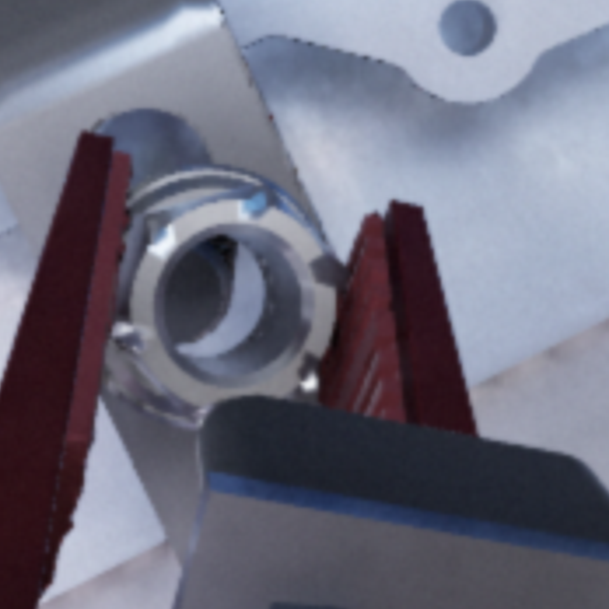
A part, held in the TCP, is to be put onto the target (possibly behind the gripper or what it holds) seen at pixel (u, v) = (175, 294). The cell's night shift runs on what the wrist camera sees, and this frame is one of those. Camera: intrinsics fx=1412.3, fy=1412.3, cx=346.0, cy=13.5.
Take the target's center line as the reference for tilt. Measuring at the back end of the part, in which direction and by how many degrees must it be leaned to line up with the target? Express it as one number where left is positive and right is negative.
+10°
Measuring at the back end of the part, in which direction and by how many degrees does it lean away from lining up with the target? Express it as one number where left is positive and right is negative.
-10°
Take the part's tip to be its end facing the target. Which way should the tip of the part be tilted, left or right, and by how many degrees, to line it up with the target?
Right, 10 degrees
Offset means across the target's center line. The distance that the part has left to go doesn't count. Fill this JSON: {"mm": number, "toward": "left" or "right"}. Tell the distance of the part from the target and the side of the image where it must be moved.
{"mm": 4, "toward": "left"}
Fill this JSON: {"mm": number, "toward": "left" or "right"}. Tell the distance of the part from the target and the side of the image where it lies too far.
{"mm": 4, "toward": "right"}
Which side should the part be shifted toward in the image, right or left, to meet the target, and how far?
Left, 4 mm
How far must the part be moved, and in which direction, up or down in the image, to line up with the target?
2 mm down
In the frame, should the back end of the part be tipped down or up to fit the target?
down
